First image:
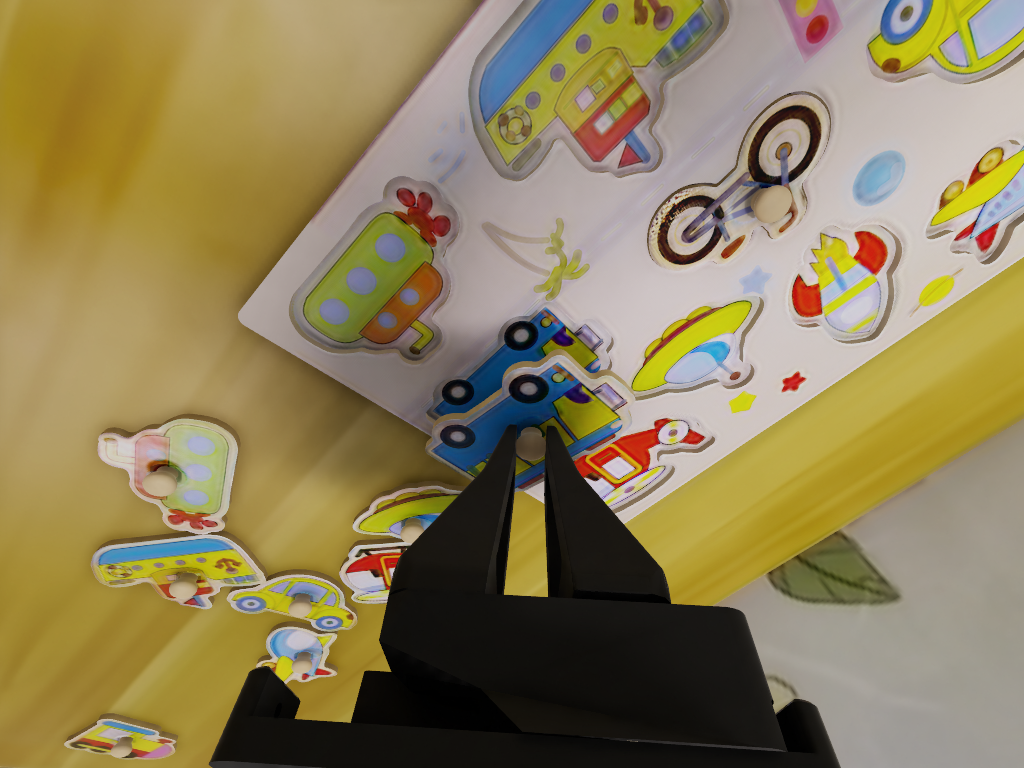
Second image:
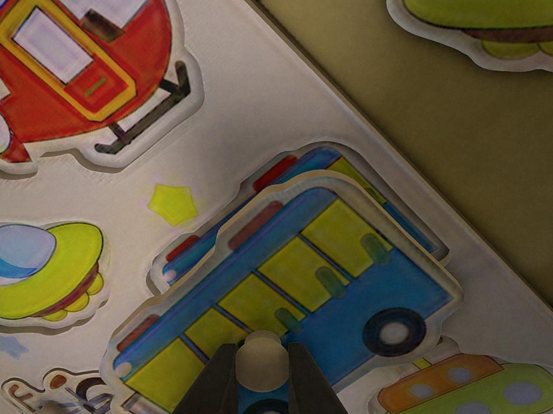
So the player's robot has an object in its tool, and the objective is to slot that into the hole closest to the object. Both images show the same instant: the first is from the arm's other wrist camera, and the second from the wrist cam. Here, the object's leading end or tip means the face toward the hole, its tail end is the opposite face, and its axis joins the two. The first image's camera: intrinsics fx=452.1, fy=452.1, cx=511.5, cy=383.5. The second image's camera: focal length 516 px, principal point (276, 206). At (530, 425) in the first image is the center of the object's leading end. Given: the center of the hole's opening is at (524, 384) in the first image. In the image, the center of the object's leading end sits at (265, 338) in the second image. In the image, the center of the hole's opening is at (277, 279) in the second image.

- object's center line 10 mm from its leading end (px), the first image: (529, 445)
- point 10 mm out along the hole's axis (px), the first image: (527, 398)
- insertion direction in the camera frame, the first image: [-0.13, -0.56, 0.82]
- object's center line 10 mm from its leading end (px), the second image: (264, 371)
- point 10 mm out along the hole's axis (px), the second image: (270, 305)
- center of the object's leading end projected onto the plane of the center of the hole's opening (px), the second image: (282, 271)
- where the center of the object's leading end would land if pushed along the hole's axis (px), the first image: (520, 390)
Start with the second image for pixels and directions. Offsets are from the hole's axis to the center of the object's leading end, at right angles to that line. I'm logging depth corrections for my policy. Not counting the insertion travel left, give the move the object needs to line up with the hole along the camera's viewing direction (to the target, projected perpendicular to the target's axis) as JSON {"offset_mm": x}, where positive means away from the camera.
{"offset_mm": 3}
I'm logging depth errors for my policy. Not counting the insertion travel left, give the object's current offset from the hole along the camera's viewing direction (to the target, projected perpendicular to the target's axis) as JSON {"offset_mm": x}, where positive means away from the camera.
{"offset_mm": -3}
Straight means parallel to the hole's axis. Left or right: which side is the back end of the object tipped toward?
Right
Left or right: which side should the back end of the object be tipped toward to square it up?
Left
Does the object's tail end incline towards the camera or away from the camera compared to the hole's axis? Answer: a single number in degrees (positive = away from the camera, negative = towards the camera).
-8.6
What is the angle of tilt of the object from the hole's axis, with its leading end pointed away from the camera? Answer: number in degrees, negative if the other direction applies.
8.6
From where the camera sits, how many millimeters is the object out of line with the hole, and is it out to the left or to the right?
1 mm, to the right
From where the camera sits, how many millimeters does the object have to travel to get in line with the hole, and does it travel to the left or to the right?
1 mm, to the left
